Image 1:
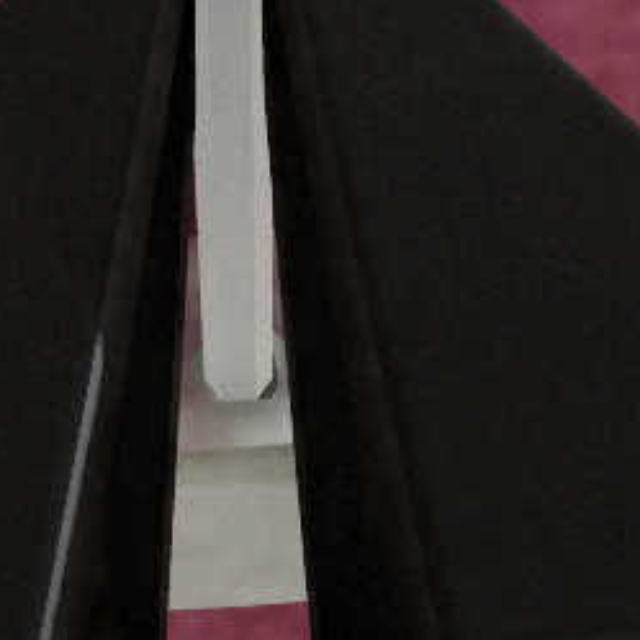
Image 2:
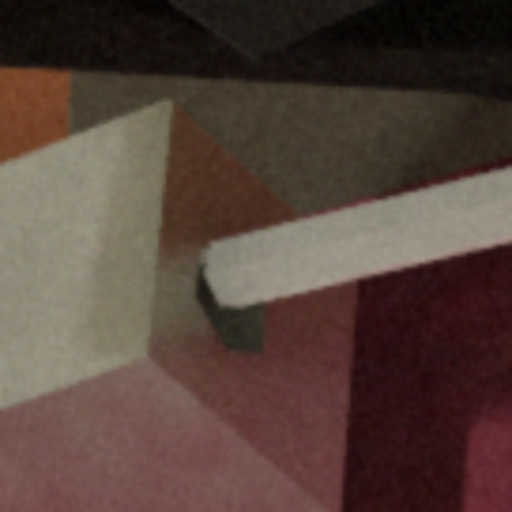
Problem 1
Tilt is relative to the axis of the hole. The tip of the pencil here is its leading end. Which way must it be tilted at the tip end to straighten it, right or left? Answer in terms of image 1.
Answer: right
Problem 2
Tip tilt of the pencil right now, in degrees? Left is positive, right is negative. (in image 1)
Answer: +7°
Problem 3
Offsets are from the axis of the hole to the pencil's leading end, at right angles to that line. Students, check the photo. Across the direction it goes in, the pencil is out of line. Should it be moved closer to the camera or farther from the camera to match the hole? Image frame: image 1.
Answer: Farther
